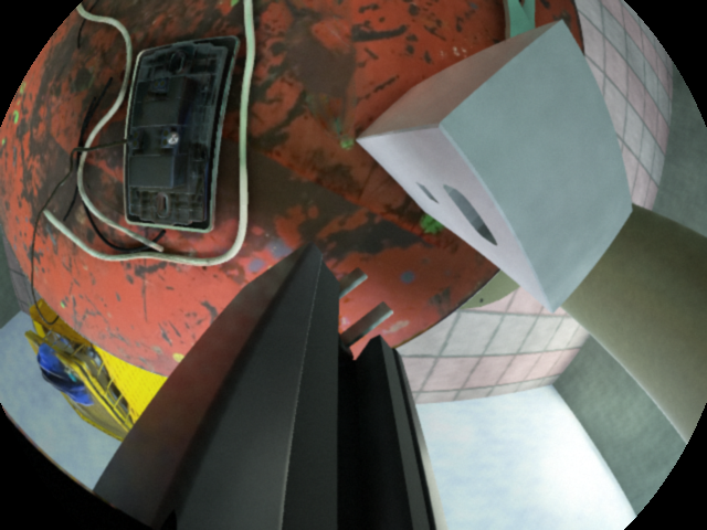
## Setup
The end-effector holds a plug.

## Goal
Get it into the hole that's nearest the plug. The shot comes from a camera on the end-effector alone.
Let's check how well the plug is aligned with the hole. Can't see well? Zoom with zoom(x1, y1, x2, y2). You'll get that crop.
zoom(260, 100, 540, 380)
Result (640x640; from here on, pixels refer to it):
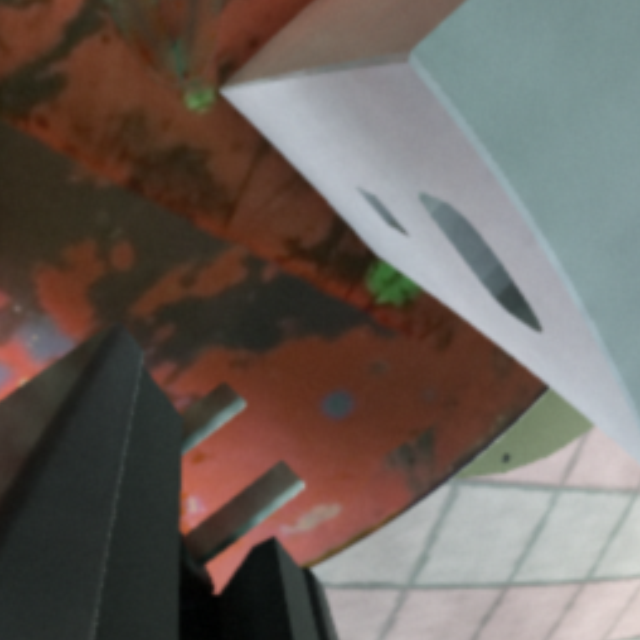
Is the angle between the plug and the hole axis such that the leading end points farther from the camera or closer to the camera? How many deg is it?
18.1° farther
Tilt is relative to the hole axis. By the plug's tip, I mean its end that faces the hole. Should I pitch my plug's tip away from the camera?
No.
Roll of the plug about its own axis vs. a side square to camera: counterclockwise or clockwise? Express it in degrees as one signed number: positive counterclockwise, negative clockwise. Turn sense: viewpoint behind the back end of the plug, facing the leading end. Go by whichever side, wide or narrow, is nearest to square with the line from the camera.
-29.8
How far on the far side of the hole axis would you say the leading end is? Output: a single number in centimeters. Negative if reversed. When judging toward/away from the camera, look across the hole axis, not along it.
-0.7
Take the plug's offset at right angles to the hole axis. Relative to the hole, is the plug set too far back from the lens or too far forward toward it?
Too far forward toward the lens, 7 mm.
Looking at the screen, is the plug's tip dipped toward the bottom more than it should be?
Yes
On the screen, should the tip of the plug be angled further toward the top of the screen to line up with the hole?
Yes
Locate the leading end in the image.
(266,433)
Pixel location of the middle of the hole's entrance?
(482,263)
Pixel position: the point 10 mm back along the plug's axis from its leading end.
(198,487)
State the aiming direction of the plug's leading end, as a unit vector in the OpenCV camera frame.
[0.79, -0.61, 0.06]
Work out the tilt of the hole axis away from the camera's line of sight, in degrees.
77.8
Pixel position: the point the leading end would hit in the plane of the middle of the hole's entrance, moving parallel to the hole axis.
(473,235)
